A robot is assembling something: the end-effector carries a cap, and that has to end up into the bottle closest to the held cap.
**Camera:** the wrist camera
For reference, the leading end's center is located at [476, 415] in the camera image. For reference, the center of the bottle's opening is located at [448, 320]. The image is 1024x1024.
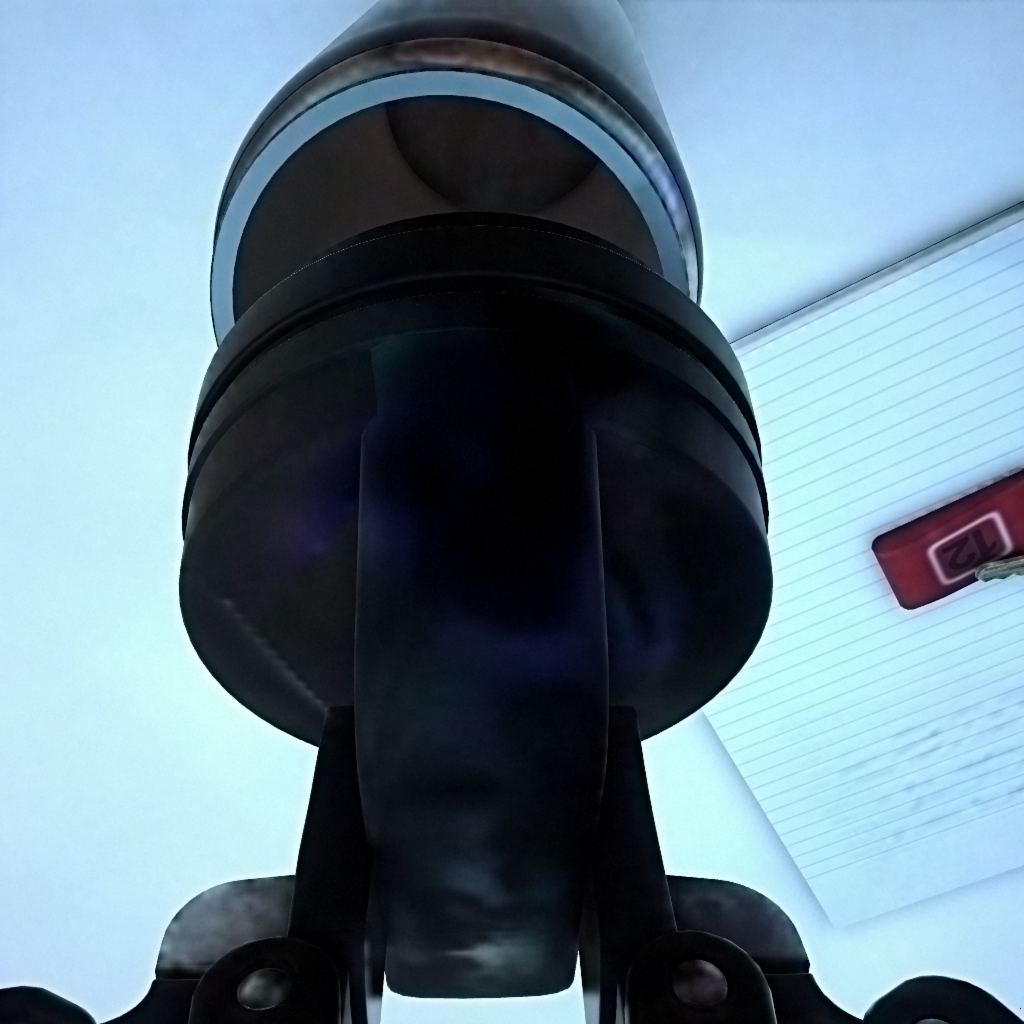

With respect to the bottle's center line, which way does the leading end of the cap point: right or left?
Left

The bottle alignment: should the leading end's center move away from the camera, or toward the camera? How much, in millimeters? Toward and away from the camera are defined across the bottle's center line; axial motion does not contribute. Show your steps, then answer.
Leading end at [476, 415], bottle at [448, 320]
Gap along the axis ≈ 25.7 mm
Pushed straight in, it lands at [485, 350]
Its miss has a component of 22.7 px away from the camera
Scale that way ≈ 5.8 px/mm
Offset = 22.7 / 5.8 = 3.9 mm
Answer: Toward, 3.9 mm

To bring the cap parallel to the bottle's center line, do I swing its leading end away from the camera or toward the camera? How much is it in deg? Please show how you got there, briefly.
If it were straight, the cap would be seen about 25° from end-on
It's seen about 43° from end-on
Its tail end leans 43 - 25 = 18° away from the camera, so its leading end points toward the camera
Answer: Away, 18°

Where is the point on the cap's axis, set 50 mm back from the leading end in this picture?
[479, 708]

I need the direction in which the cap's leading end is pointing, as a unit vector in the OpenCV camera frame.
[-0.03, -0.74, 0.67]

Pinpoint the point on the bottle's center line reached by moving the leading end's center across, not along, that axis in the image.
[434, 382]
